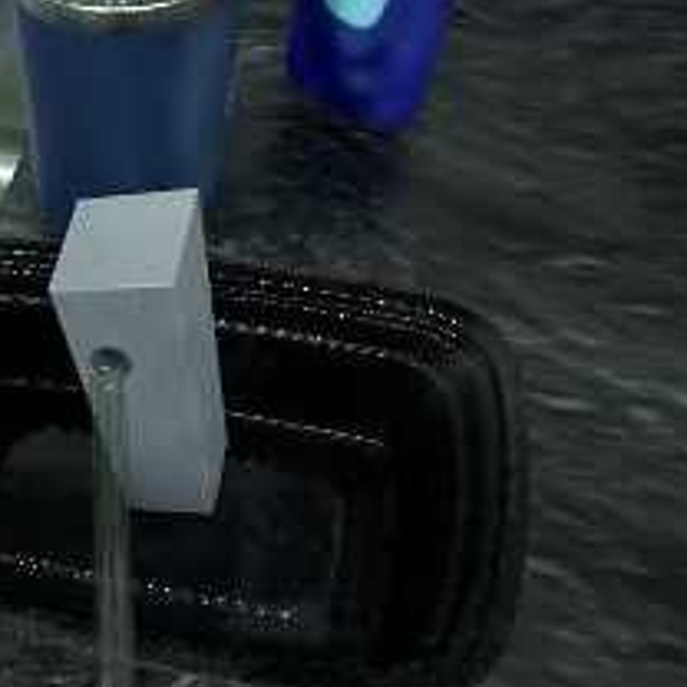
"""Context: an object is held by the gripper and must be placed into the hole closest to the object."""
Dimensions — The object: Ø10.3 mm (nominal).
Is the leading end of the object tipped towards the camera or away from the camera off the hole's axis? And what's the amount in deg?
towards, 1°
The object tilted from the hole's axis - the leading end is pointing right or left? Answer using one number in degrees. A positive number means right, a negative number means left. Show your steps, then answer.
Leading end at x=107, y=376
50 mm back along its center line: x=112, y=532
If it were straight, that would be at x=66, y=523
The difference has a component of 46.3 px right
At about 3.73 px/mm, that's 46.3 / 3.73 = 12.4 mm
Its rear end leans asin(12.4 / 50) = 14° that way, so its leading end points left
So: -14
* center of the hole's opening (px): x=110, y=363
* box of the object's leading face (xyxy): [89, 364, 125, 387]
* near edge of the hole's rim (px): x=115, y=348
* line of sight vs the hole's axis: 49°
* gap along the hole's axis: 3.8 mm
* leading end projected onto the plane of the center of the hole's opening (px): x=110, y=365
